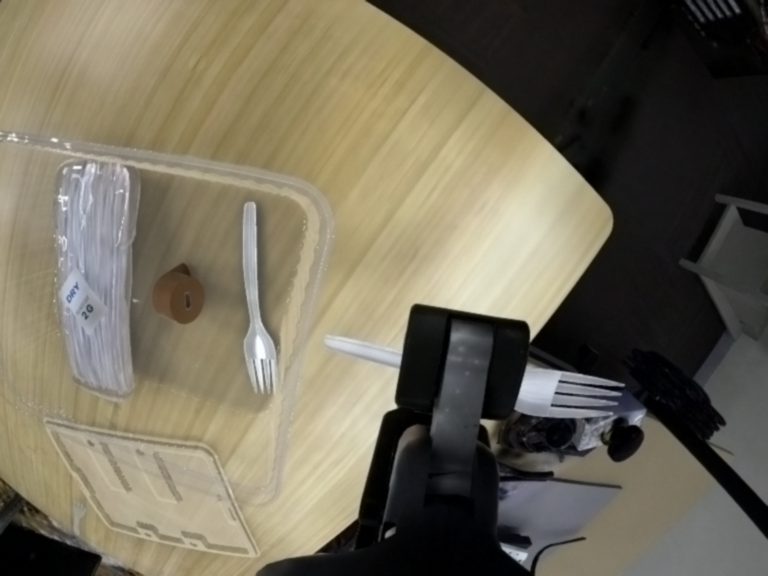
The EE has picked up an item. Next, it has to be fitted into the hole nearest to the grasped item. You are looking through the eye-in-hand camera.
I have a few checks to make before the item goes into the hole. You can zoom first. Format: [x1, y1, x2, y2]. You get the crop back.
[90, 120, 410, 440]
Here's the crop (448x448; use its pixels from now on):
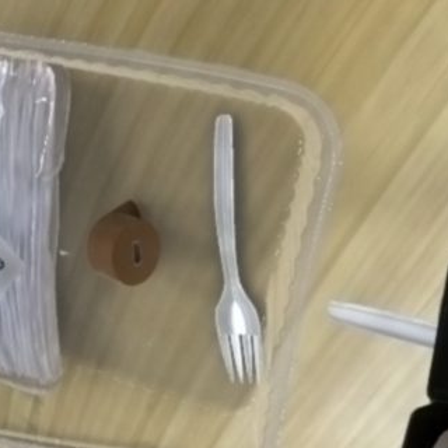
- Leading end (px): [328, 308]
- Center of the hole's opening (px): [137, 252]
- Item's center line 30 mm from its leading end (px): [400, 326]
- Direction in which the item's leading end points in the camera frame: [-0.94, -0.16, 0.29]
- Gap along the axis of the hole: 113.4 mm
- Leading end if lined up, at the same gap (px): [330, 310]
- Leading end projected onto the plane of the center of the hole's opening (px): [134, 251]
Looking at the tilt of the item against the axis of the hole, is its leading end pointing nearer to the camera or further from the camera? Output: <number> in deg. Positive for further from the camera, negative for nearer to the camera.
0
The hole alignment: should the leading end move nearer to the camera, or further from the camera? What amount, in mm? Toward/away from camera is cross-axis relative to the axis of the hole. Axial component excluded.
Further, 2.4 mm
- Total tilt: 1°
